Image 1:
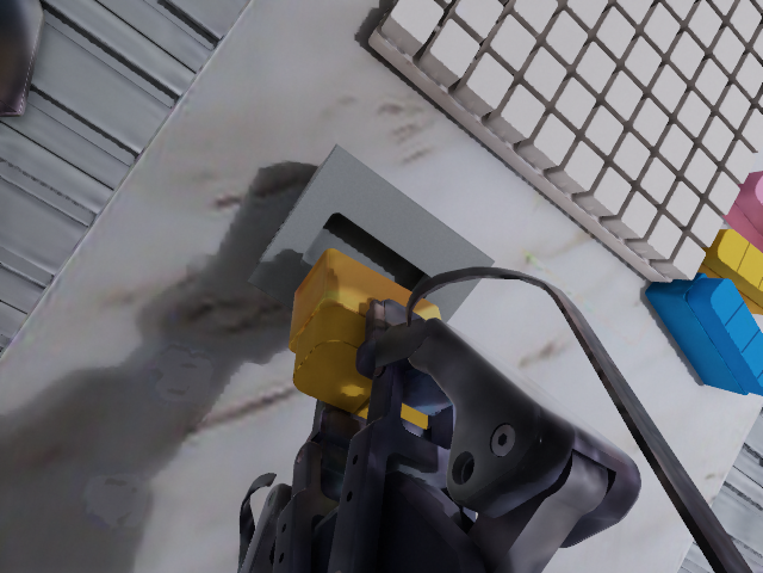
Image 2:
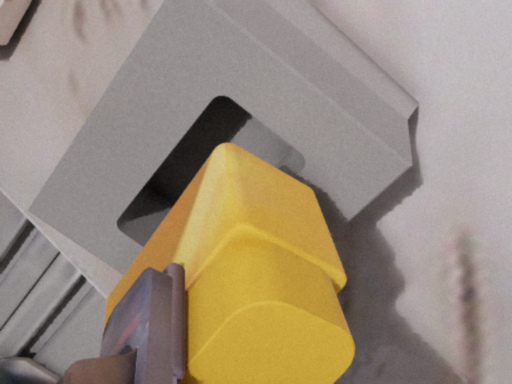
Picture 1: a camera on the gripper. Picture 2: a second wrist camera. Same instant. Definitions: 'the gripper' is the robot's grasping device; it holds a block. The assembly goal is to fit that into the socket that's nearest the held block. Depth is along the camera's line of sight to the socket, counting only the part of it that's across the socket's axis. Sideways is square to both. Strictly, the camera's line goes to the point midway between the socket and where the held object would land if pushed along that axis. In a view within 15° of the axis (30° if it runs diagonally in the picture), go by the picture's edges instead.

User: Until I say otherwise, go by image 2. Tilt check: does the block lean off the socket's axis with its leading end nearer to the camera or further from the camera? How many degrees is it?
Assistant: 7° further
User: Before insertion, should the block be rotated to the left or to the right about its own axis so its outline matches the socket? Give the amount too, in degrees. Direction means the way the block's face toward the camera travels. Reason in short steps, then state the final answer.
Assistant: Across its leading end, its midline runs from [157, 227] to [253, 272]
Matched to the socket, that would run from [158, 225] to [252, 273]
So it's rolled about 2° to the left
=> 2° right
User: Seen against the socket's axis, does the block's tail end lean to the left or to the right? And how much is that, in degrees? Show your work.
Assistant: Leading end at [207, 250]
30 mm back along its center line: [215, 325]
If it were straight, that would be at [177, 325]
The difference has a component of 34.4 px to the right
At about 4.13 px/mm, that's 34.4 / 4.13 = 8.3 mm
Its tail end leans asin(8.3 / 30) = 16° that way, so its leading end points to the left
=> 16° right
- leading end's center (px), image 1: [368, 302]
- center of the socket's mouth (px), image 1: [368, 273]
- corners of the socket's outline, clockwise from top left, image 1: [334, 209], [437, 281], [399, 331], [297, 263]
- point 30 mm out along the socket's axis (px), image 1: [370, 289]
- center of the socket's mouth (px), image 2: [204, 195]
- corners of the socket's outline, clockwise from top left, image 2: [219, 90], [310, 161], [192, 280], [112, 225]
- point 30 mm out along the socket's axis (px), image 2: [178, 251]
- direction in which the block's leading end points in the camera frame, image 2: [-0.13, -0.51, 0.85]
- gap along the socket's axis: 27.0 mm
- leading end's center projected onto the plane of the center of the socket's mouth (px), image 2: [227, 200]
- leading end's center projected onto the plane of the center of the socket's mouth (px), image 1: [367, 286]
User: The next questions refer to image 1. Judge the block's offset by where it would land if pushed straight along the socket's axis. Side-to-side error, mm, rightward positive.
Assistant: -1.6 mm
